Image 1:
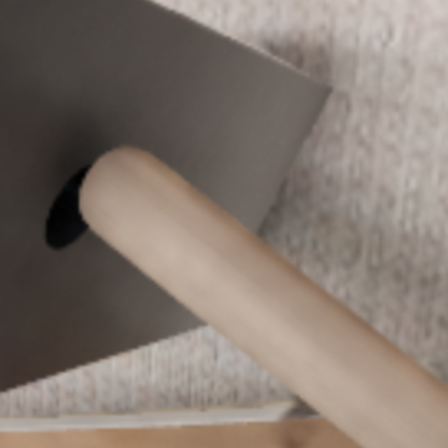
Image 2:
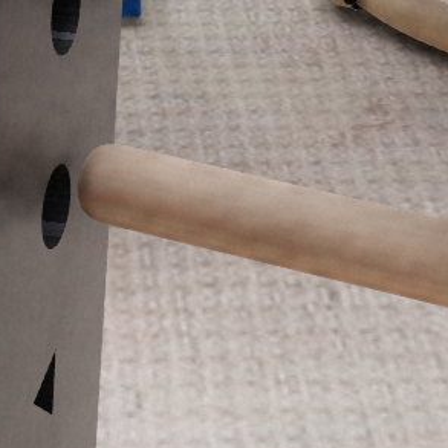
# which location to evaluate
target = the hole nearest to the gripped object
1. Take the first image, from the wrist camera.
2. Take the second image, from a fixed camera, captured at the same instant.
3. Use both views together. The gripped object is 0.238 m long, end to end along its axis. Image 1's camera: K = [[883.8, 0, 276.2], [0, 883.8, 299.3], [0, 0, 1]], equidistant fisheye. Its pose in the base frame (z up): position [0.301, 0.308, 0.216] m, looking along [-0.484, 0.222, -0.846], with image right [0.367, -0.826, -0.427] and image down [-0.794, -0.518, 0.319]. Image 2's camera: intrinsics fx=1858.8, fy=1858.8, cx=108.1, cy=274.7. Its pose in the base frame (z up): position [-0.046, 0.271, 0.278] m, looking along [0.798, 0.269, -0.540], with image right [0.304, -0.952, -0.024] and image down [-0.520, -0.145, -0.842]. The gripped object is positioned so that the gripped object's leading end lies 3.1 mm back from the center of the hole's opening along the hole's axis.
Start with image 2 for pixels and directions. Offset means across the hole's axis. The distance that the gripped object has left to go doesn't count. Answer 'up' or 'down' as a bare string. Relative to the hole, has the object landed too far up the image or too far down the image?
up

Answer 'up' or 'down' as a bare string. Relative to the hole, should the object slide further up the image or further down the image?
down

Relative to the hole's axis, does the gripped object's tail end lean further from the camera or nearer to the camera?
nearer

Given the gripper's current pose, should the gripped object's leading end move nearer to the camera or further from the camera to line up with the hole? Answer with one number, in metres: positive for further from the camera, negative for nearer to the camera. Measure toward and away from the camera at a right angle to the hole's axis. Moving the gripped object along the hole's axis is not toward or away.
-0.006

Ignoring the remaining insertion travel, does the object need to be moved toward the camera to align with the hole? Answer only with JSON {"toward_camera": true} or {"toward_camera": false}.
{"toward_camera": true}
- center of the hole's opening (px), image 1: (77, 206)
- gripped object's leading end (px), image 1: (99, 173)
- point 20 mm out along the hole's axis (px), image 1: (173, 267)
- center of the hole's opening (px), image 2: (56, 206)
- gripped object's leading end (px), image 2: (86, 177)
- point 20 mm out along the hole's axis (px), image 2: (160, 221)
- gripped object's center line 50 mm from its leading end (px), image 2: (341, 237)
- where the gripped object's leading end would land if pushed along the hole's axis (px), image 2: (70, 175)
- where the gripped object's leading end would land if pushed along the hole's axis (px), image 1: (84, 164)
